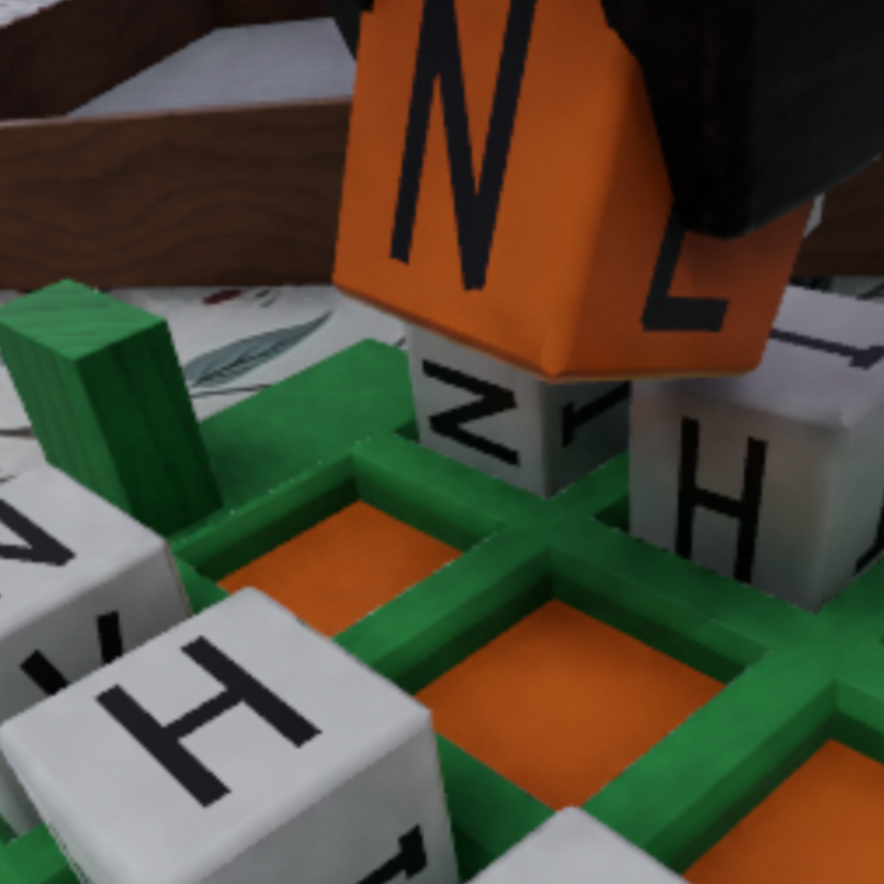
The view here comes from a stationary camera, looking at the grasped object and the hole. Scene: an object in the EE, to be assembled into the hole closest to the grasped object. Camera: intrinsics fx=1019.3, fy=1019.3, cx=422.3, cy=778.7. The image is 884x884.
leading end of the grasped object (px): (543, 336)
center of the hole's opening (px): (557, 661)
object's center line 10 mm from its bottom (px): (584, 152)
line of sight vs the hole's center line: 50.1°
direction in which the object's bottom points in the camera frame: [-0.17, 0.81, 0.56]
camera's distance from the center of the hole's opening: 8.4 cm
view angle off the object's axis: 80.4°
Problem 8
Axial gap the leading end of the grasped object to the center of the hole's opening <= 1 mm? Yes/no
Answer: no
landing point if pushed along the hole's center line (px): (559, 660)
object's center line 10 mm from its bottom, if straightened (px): (535, 157)
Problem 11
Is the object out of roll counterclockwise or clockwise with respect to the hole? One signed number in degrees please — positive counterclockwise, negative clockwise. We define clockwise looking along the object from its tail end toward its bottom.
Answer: -1.7
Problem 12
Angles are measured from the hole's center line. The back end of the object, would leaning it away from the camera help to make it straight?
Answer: No
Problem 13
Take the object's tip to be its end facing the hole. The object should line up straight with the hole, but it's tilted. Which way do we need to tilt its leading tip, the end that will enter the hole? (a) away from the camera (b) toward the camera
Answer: a
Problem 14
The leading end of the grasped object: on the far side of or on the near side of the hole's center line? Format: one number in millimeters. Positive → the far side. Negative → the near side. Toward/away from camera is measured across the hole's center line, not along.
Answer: 0.1
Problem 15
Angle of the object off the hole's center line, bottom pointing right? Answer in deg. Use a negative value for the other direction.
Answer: -16.3
